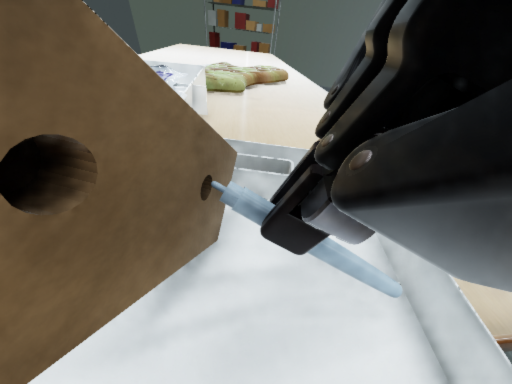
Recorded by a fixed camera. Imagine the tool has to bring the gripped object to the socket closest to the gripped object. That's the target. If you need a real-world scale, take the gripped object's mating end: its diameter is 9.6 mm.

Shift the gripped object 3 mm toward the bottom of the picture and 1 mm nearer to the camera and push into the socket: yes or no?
No. Tilt the gripped object's back end 17° toward the top of the picture and 14° nearer to the camera, pivoting on its leading end. Then make that move, and guide it straight in.
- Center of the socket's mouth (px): (206, 187)
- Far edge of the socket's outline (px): (211, 188)
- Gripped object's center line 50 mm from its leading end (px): (309, 240)
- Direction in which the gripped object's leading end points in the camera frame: [-0.85, -0.51, -0.11]
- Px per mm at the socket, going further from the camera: 0.9
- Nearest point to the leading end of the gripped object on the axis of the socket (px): (209, 188)
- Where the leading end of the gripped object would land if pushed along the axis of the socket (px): (208, 181)
